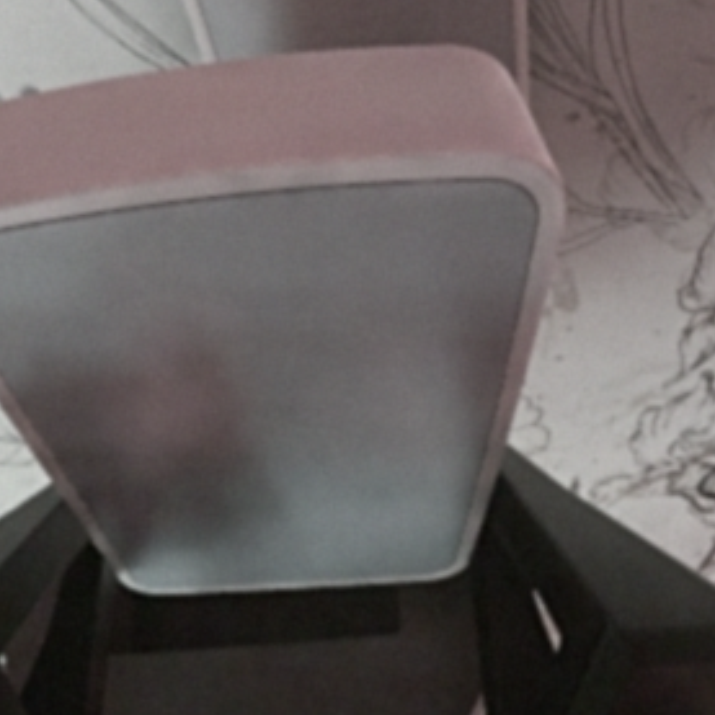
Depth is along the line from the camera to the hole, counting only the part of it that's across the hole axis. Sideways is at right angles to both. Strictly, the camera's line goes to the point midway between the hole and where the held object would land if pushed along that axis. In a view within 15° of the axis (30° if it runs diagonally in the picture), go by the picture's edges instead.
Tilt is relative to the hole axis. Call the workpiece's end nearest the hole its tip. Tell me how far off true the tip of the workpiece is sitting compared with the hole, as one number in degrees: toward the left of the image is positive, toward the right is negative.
4.4°
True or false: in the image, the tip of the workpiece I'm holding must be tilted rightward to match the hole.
True
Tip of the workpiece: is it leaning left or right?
Left.
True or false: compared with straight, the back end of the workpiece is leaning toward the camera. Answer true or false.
true
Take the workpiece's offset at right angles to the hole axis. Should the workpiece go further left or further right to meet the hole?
left
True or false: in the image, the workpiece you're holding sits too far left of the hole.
False
